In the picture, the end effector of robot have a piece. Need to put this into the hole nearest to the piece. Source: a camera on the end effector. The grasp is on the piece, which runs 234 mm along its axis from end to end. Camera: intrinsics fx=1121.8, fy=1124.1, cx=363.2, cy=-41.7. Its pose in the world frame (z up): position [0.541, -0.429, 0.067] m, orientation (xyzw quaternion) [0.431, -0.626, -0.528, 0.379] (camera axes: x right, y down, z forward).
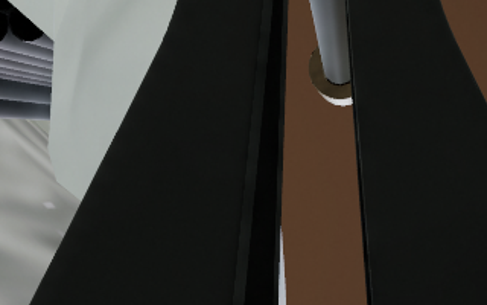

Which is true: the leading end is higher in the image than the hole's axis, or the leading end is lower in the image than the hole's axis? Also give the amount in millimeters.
Lower, 0.5 mm
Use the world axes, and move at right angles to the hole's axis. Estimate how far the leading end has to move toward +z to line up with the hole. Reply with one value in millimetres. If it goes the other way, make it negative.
-0.5
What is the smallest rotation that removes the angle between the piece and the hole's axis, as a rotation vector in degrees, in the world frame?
[-2, -5, 0]
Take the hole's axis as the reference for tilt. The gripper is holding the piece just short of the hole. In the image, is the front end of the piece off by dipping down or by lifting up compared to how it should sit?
down
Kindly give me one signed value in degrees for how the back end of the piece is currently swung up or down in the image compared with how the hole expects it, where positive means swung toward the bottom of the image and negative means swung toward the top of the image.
-5°
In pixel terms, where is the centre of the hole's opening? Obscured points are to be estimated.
(340, 67)
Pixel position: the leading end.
(339, 68)
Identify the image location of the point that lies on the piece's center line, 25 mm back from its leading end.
(338, 52)
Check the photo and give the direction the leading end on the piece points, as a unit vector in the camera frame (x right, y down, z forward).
[0.00, 0.25, 0.97]
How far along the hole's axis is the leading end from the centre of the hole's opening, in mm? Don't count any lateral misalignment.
Hard to tell when looking along the axis: probably 0 to 13 mm. A look from the side would help.
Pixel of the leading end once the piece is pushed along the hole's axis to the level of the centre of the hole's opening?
(340, 69)
